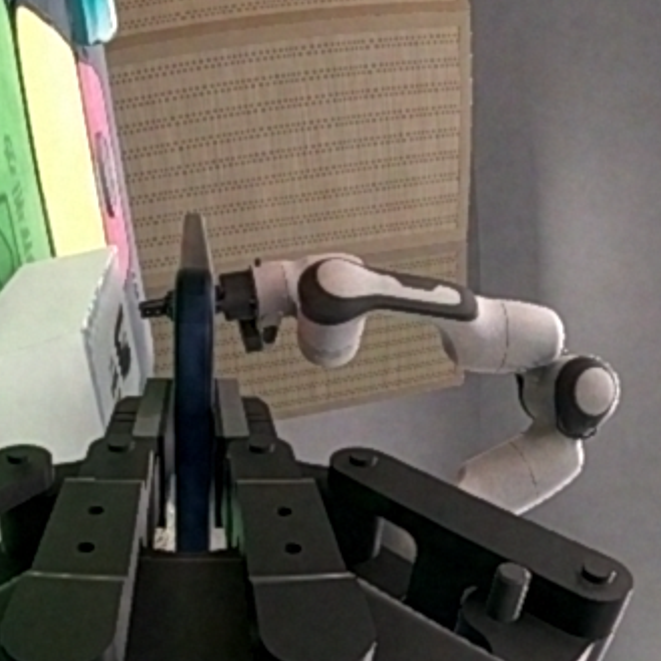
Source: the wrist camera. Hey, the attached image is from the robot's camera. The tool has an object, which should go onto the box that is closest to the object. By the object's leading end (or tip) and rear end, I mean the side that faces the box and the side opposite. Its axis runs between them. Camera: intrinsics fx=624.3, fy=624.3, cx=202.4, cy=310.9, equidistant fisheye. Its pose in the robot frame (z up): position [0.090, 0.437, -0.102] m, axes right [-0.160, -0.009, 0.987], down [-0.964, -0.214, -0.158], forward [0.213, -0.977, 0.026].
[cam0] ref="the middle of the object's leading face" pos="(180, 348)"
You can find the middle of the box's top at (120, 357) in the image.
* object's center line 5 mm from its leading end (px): (194, 348)
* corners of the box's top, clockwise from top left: (116, 243), (140, 374), (131, 531), (83, 326)
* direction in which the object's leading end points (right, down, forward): [-1.00, -0.01, -0.02]
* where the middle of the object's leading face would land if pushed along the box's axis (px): (118, 357)
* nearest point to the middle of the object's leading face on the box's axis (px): (180, 348)
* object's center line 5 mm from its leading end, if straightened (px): (194, 345)
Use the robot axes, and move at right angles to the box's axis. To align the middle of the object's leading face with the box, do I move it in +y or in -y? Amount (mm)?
Hard to tell from this view: probably between 13.0 mm -y and 3.0 mm +y. A closer look or another angle would help.
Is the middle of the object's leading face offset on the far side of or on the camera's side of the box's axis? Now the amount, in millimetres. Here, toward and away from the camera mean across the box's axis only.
Can't tell exactly from this view: somewhere between 19.0 mm to the camera's side and 8.0 mm to the far side. A closer look or another angle would help.
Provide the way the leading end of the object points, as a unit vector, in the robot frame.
[0.16, 0.03, -0.99]
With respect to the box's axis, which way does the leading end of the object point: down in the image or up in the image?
up
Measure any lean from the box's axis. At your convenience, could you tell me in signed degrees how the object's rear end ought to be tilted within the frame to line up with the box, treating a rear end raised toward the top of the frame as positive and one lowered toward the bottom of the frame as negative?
+9.6°
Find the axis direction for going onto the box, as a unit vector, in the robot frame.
[0.00, 0.00, -1.00]
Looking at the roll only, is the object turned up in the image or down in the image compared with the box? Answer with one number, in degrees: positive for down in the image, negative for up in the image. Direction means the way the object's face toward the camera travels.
-2.0
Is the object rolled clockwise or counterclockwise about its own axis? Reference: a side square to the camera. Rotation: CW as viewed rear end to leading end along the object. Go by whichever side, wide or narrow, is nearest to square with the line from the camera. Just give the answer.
counterclockwise
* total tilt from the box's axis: 9.6°
